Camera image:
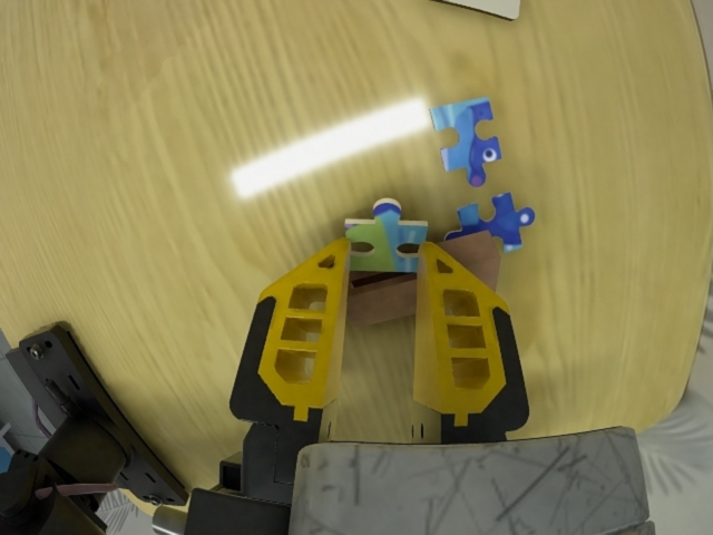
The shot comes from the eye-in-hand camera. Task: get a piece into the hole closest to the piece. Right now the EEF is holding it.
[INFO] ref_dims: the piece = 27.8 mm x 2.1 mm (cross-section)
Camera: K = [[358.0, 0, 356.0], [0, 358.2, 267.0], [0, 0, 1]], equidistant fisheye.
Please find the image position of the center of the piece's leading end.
(384, 269)

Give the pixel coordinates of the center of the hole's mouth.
(385, 276)

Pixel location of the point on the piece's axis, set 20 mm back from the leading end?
(385, 238)

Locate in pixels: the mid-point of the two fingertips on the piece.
(385, 244)

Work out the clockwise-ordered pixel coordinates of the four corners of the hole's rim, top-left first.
(350, 281), (419, 263), (421, 270), (351, 288)

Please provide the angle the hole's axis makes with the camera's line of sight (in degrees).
33

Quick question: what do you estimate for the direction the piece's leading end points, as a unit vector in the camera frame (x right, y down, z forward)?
[0.04, 0.54, 0.84]

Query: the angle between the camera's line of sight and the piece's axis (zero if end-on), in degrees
33

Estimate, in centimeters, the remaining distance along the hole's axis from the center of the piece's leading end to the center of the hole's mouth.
0.48 cm

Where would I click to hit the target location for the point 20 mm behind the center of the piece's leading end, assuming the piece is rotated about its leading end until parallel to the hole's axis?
(373, 239)

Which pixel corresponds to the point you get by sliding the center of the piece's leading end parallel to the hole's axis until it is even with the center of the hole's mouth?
(386, 275)

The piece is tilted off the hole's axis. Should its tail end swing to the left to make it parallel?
Yes

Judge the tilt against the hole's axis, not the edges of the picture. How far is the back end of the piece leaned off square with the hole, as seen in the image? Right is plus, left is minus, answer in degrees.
12°

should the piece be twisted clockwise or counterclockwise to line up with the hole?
counterclockwise

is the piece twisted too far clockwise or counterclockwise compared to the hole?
clockwise

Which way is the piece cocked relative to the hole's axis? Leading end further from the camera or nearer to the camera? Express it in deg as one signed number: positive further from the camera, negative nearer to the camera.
4

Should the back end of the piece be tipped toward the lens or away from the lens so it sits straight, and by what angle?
Away from the lens, 4°

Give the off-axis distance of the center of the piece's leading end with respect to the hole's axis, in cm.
0.05

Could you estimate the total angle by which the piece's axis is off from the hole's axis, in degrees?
12
